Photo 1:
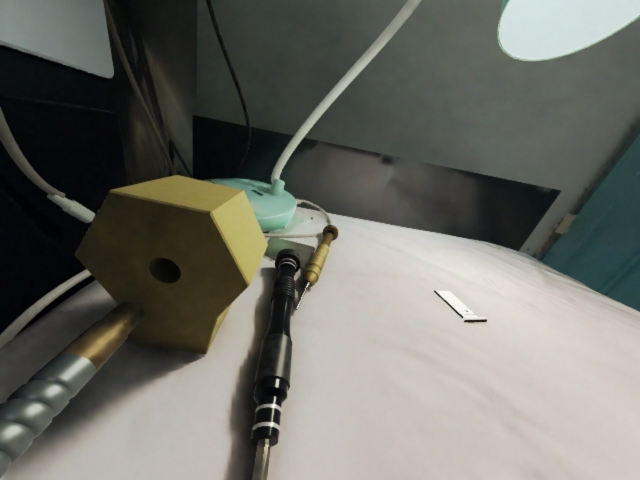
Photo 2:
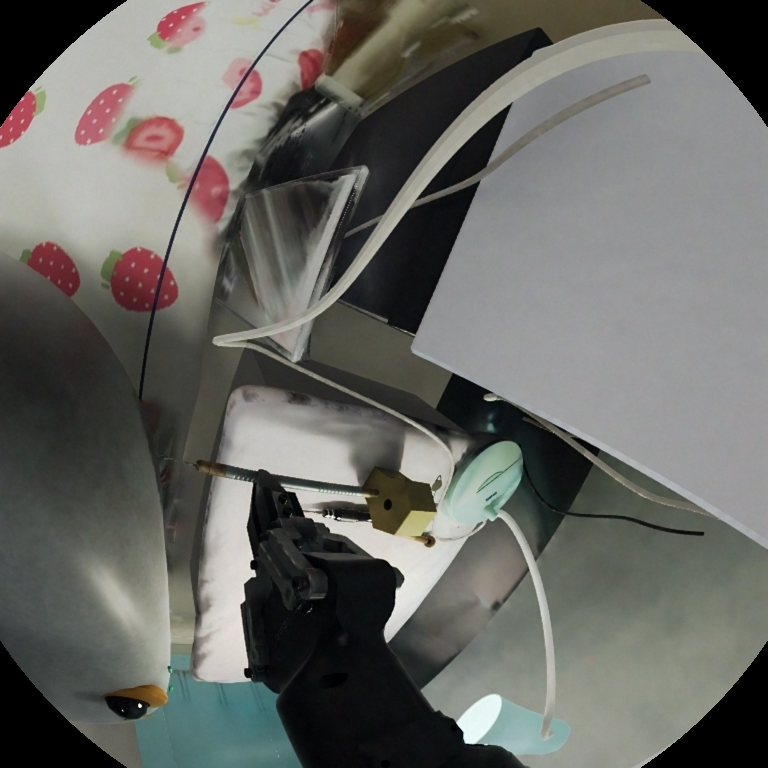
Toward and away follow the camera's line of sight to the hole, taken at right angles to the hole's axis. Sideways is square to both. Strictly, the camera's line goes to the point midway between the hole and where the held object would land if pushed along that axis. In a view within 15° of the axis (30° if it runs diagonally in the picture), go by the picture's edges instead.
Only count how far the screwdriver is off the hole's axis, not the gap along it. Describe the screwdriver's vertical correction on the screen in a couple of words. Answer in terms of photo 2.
Move it down
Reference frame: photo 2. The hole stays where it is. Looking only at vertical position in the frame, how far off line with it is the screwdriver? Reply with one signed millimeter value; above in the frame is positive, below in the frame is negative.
+8.3 mm
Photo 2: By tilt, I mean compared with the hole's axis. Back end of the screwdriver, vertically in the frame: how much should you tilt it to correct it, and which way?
2.6°, up
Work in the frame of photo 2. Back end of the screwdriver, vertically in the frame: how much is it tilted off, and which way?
2.6°, down
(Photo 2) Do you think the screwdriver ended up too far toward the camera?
No
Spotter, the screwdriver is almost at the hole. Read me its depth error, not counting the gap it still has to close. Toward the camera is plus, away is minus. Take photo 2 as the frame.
-5.0 mm
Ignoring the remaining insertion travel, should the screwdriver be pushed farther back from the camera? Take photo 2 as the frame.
No.
